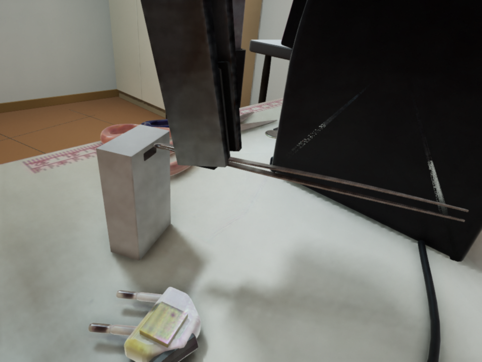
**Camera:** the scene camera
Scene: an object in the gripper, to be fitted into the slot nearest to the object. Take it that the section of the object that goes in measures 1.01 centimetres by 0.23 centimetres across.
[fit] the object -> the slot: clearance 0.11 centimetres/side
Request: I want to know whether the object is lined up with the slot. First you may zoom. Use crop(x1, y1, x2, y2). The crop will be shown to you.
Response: crop(90, 110, 190, 210)
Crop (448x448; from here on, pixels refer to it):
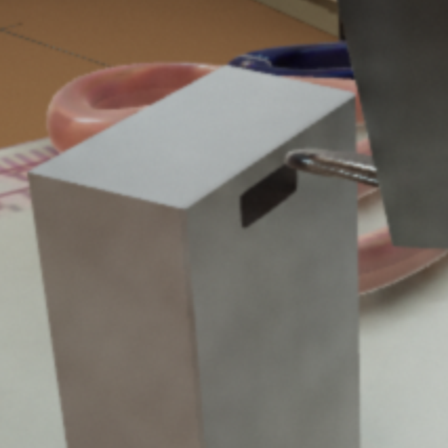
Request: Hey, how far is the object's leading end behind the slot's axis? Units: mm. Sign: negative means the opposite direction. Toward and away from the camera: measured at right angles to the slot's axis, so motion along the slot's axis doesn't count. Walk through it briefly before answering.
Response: Leading end at (291, 153), slot at (269, 192)
Gap along the axis ≈ 2.8 mm
Pushed straight in, it lands at (269, 148)
Its miss has a component of 10.1 px toward the viewer
Scale that way ≈ 4.36 px/mm
Offset = 10.1 / 4.36 = 2.3 mm
Final answer: -2.3
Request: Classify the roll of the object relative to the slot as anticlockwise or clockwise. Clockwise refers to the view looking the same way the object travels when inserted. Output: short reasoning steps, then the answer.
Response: Across its leading end, its midline runs from (290, 161) to (292, 146)
Matched to the slot, that would run from (291, 160) to (290, 146)
So it's rolled about 19° clockwise
Final answer: clockwise
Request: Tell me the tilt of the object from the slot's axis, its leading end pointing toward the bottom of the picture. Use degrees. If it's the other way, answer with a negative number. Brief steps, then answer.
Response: Leading end at (291, 153)
10 mm back along its center line: (372, 172)
If it were straight, that would be at (371, 172)
The difference has a component of 0.2 px toward the bottom of the picture
At about 8.97 px/mm, that's 0.2 / 8.97 = 0.0 mm
Its back end leans asin(0.0 / 10) = 0° that way
Final answer: 0
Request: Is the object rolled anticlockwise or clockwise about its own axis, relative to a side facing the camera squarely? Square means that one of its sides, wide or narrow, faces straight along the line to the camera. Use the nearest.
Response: anticlockwise
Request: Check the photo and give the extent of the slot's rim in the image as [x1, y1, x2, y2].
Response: [239, 155, 297, 232]
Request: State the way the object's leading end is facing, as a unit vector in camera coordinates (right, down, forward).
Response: [-0.96, -0.23, 0.18]
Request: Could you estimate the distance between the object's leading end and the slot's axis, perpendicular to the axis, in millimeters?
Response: 5.4 mm
